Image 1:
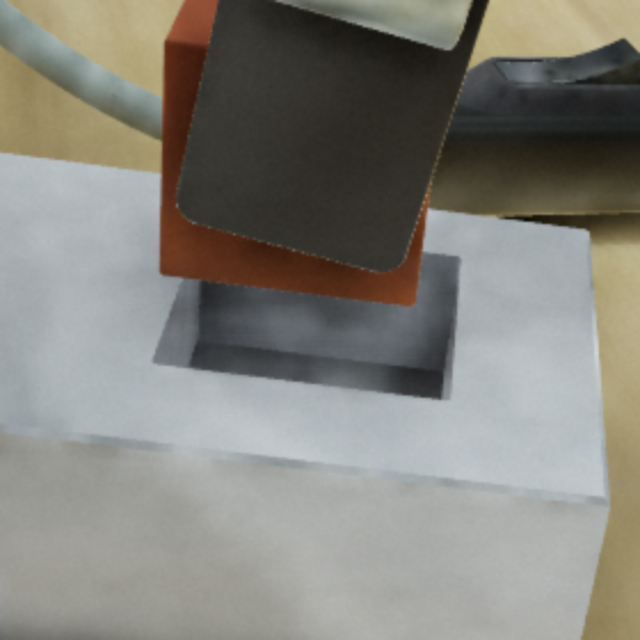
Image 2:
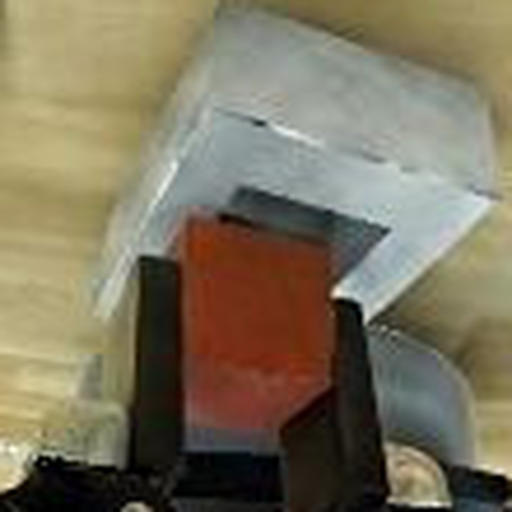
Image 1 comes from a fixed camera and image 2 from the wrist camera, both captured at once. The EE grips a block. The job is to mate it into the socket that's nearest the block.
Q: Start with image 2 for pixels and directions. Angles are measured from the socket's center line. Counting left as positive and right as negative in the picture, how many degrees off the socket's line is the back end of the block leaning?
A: -2.4°
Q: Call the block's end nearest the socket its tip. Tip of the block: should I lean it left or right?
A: Right.
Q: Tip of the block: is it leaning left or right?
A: Left.
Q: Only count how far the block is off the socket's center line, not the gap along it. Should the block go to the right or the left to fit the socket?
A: It should go to the right.
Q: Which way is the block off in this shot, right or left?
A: It's off to the left.
